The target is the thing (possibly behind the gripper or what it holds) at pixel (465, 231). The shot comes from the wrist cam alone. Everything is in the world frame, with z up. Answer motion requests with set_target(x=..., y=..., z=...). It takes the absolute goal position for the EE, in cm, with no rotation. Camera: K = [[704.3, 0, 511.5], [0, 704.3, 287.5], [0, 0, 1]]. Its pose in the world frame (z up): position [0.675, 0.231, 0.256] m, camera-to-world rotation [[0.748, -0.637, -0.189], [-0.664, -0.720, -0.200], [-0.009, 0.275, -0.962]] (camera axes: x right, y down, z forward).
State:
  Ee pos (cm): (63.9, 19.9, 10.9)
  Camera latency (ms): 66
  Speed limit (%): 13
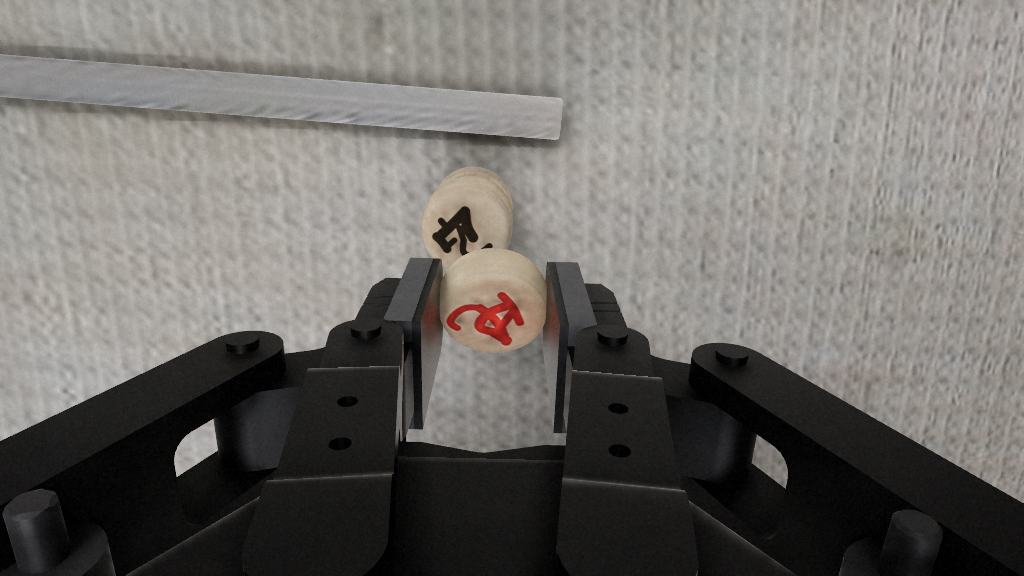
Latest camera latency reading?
66 ms

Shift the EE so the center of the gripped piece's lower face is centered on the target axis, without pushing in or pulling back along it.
set_target(x=63.7, y=21.0, z=10.9)

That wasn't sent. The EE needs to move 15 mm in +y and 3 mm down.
set_target(x=63.9, y=21.4, z=10.6)
